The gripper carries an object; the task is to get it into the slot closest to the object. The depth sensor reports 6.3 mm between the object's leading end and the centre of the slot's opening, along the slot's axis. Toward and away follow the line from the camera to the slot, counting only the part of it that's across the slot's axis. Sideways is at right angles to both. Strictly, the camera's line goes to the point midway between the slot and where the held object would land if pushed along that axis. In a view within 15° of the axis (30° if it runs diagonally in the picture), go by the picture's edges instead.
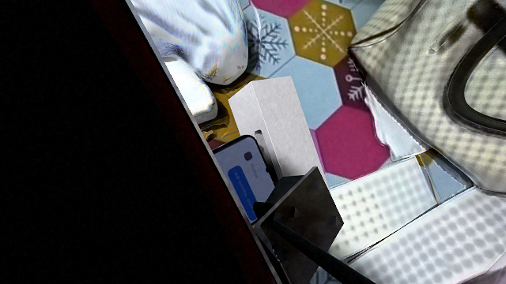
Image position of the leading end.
(267, 168)
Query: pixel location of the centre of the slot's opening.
(270, 169)
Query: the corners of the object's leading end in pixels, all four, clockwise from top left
(252, 135), (255, 135), (283, 199), (278, 196)
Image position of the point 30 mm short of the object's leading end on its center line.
(238, 185)
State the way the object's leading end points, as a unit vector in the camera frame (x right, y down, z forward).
[0.84, -0.43, 0.34]
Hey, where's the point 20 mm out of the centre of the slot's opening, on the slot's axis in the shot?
(253, 177)
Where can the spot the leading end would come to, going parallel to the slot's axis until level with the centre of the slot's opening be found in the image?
(272, 165)
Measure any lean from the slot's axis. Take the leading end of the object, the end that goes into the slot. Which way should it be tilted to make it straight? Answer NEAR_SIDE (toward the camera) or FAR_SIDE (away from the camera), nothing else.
FAR_SIDE
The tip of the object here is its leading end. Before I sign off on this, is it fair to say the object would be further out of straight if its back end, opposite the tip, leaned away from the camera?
Yes
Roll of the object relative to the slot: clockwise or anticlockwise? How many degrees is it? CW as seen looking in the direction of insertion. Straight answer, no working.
Clockwise, 6 degrees
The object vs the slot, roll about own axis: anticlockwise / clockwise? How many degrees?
Clockwise, 6 degrees
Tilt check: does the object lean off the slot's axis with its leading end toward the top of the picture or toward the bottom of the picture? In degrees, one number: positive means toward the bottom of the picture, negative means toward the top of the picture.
-3
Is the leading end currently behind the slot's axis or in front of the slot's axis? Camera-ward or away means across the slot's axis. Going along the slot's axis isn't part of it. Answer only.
In front
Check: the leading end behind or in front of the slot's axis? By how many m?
In front, 0.0060 m
